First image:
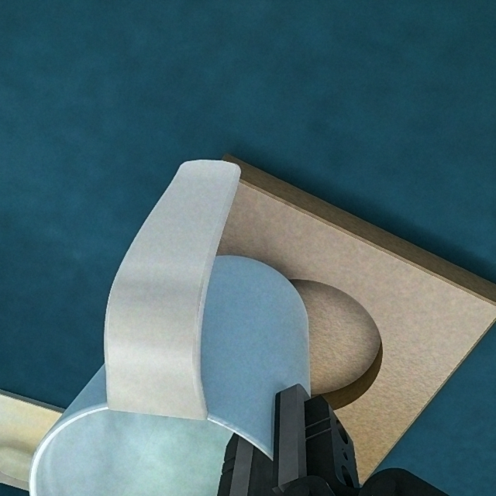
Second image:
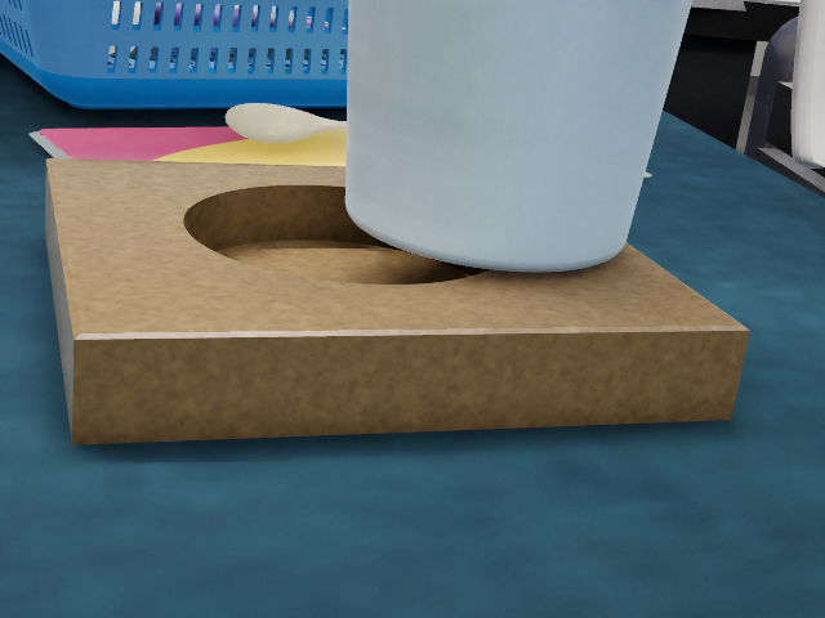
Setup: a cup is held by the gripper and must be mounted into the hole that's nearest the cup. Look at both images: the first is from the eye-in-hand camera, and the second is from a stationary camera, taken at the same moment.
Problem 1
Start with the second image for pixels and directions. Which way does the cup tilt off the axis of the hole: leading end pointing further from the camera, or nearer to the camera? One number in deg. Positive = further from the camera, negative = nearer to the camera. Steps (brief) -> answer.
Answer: If it were straight, the cup would be seen about 74° from end-on
It's seen about 73° from end-on
Its tail end leans 74 - 73 = 1° nearer to the camera, so its leading end points further from the camera
Answer: 1

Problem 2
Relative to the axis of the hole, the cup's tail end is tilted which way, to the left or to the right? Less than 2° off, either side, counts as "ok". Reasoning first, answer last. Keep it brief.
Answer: Leading end at (484, 227)
30 mm back along its center line: (502, 95)
If it were straight, that would be at (501, 95)
The difference has a component of 1.5 px to the right
At about 4.61 px/mm, that's 1.5 / 4.61 = 0.3 mm
Its tail end leans asin(0.3 / 30) = 1° that way, so its leading end points to the left
Answer: ok

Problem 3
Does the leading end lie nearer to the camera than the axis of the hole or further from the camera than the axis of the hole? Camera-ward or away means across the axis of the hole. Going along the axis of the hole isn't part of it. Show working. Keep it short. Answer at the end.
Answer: The second image: leading end at (484, 227), hole at (347, 229)
The first image: leading end at (235, 319), hole at (299, 350)
Let g be the gap along the axis, d the offset away from the second image's camera, and s the offset to the right in the second image
s ≈ 30.1 mm
In the second image it looks 3.4 mm out along the axis: 0.96 g + 0.29 d - 0.02 s = 3.4
In the first image it looks -29.1 mm across the axis (right is positive): -0.63 d - 0.78 s = -29.1
Solving: g = 1.5 mm, d = 8.9 mm
Answer: further
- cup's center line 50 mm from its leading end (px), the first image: (209, 394)
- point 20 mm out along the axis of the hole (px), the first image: (295, 379)
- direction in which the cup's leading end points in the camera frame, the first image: [0.16, -0.41, 0.90]
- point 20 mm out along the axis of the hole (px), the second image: (355, 139)
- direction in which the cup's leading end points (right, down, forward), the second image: [-0.12, 0.93, 0.35]
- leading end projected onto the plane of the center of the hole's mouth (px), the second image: (483, 232)
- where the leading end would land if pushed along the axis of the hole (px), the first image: (235, 317)
